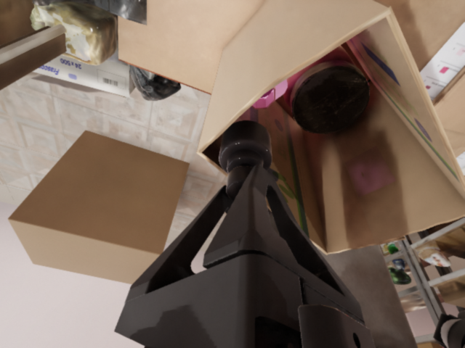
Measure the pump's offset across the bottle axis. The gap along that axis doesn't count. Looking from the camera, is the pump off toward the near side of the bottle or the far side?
Near side
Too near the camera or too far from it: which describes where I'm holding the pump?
Too near the camera.
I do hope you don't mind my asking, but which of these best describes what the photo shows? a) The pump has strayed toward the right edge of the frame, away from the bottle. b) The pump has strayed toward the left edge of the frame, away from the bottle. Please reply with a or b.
b
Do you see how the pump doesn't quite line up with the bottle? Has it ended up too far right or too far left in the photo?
It's ended up too far left.
